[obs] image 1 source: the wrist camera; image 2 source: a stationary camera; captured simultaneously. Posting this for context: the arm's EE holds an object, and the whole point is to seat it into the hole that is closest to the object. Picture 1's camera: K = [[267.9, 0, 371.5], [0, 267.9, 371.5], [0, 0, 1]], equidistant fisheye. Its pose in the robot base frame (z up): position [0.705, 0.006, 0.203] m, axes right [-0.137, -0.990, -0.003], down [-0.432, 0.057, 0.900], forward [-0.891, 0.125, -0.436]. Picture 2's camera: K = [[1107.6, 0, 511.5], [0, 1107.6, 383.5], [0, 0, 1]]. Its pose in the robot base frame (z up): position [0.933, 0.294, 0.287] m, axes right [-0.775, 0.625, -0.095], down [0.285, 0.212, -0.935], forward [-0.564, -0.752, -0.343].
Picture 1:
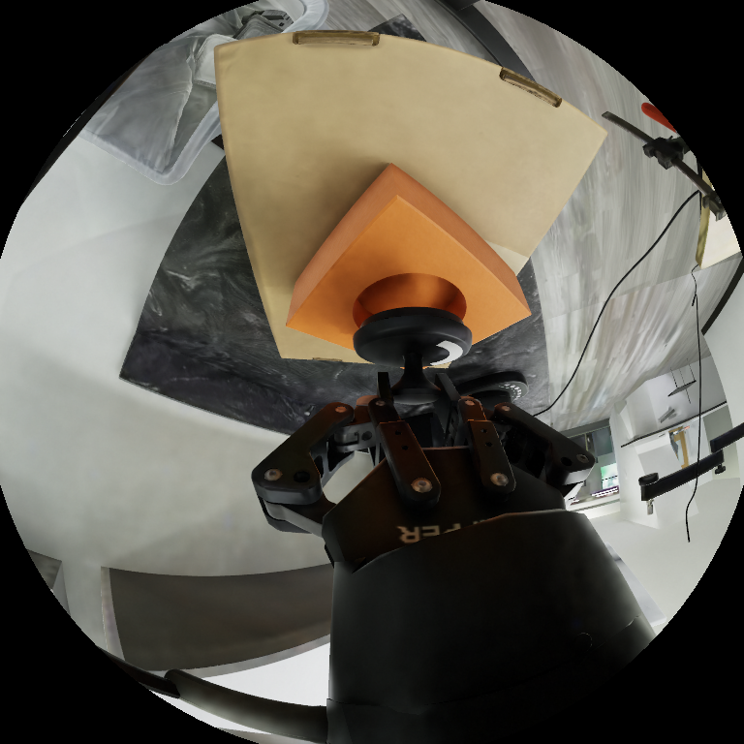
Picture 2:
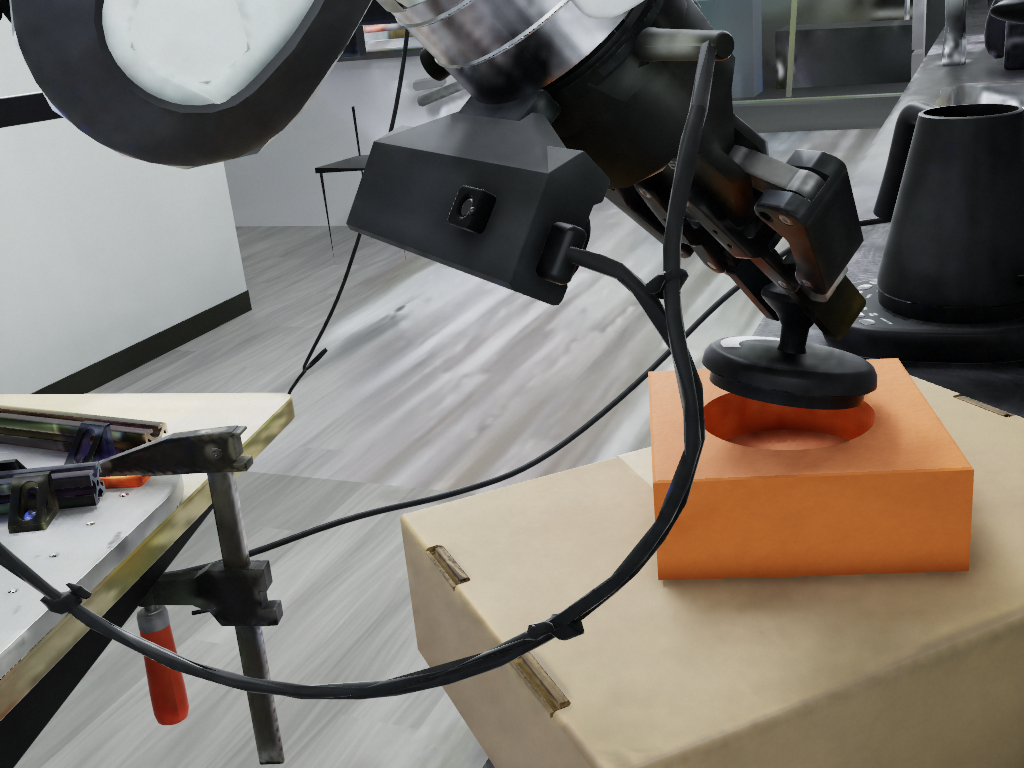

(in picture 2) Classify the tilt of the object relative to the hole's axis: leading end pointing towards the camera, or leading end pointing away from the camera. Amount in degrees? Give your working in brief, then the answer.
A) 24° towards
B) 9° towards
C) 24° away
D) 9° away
If it were straight, the object would be seen about 69° from end-on
It's seen about 78° from end-on
Its tail end leans 78 - 69 = 9° away from the camera, so its leading end points towards the camera
=> B
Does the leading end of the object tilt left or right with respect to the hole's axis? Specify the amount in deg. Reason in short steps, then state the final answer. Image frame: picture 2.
Leading end at (785, 388)
30 mm back along its center line: (796, 322)
If it were straight, that would be at (784, 324)
The difference has a component of 11.5 px right
At about 2.36 px/mm, that's 11.5 / 2.36 = 4.9 mm
Its tail end leans asin(4.9 / 30) = 9° that way, so its leading end points left
=> Left, 9°
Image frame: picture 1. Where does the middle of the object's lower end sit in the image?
(412, 330)
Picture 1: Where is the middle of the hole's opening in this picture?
(410, 314)
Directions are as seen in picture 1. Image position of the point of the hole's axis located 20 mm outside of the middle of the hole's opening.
(412, 339)
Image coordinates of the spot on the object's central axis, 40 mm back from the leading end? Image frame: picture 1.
(414, 391)
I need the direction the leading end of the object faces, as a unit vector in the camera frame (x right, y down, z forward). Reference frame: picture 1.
[0.01, -0.97, 0.23]
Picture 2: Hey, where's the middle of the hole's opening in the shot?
(785, 415)
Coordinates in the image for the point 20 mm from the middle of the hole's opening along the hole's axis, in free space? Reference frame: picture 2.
(785, 373)
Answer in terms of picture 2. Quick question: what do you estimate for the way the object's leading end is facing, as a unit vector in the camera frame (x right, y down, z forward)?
[-0.10, 0.97, 0.24]
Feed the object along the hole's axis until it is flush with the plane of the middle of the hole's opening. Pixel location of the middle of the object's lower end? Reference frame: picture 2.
(785, 414)
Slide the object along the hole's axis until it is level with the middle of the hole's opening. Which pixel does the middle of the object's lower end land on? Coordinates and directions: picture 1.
(410, 315)
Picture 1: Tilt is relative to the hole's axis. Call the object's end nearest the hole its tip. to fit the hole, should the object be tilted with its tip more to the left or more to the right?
left
